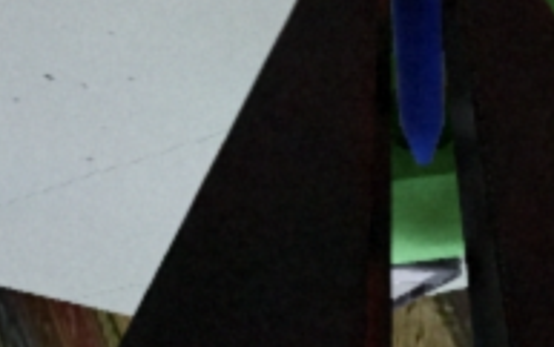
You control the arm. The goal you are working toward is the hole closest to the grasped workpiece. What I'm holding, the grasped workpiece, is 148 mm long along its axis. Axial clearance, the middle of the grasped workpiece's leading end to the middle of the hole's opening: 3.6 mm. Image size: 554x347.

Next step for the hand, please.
Tilt the grasped workpiece's back end 8 degrees toward the camera, pivoting on its leading end. Move the grasped workpiece 8.4 mm away from the camera. Then guide it straight in.

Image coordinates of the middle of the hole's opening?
(422, 115)

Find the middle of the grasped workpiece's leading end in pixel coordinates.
(423, 161)

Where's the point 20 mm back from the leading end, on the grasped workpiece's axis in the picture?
(421, 91)

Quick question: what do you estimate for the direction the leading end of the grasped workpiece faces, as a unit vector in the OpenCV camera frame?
[0.06, 0.49, 0.87]

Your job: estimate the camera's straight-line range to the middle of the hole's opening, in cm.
21.2 cm

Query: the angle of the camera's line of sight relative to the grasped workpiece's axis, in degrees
27 degrees

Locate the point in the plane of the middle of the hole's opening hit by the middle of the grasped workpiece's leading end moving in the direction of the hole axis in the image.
(423, 169)

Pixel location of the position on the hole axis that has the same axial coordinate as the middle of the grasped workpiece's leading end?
(422, 106)

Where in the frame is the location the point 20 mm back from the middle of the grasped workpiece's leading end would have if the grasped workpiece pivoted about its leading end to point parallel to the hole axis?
(424, 110)

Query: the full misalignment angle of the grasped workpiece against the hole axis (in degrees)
8 degrees
